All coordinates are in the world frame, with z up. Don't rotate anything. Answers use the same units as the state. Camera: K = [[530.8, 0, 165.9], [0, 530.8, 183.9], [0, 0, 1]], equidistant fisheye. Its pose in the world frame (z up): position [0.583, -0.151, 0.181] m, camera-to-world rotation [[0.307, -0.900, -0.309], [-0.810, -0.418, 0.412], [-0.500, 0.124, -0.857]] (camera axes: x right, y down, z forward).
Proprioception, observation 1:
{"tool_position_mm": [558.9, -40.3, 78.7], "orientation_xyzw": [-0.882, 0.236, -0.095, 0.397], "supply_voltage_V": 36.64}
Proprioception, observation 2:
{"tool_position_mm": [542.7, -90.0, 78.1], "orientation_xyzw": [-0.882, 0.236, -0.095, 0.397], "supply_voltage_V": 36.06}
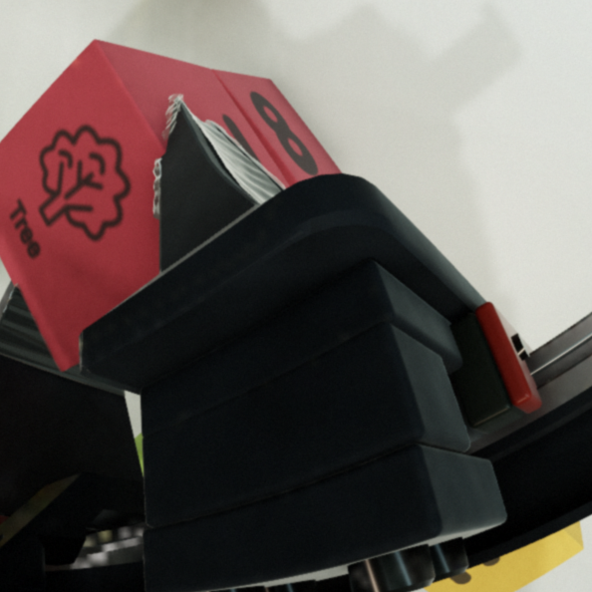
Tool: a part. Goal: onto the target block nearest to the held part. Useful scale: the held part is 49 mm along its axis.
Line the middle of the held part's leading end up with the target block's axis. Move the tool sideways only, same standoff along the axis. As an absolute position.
[542.8, -90.3, 78.1]

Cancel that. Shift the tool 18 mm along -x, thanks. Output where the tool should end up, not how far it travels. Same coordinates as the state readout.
[524.7, -90.0, 78.1]
